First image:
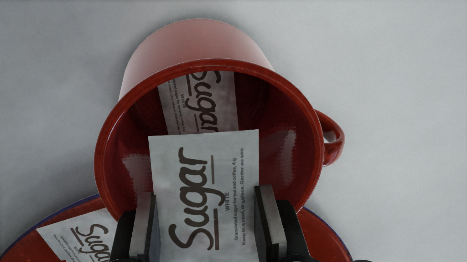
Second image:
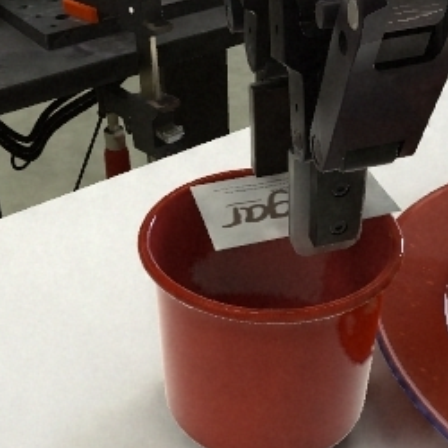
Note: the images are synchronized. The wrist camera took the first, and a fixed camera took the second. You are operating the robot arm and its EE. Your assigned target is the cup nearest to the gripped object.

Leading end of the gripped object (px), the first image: [209, 198]
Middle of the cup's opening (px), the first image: [213, 170]
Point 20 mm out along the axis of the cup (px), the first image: [220, 202]
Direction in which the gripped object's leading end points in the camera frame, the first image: [-0.16, -0.42, 0.89]
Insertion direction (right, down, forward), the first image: [-0.15, -0.48, 0.86]
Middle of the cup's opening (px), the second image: [270, 231]
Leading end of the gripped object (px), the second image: [284, 203]
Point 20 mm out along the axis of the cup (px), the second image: [271, 180]
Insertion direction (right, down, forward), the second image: [0.02, 0.79, 0.61]
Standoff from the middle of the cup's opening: 1.26 cm
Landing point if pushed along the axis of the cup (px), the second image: [283, 234]
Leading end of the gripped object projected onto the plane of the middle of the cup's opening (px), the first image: [205, 179]
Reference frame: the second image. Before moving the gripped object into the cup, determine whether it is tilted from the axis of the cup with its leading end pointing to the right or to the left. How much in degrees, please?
Right, 4°
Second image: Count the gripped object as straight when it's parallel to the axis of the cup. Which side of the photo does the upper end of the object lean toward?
The left.
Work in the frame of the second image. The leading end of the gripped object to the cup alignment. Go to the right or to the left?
Left
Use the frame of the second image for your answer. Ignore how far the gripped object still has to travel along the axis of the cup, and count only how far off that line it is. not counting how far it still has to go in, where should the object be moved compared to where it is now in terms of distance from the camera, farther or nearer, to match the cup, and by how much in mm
farther, 1.8 mm
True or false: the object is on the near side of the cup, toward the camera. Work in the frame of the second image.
True
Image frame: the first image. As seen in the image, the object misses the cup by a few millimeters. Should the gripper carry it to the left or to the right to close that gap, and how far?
To the right, 3.6 mm
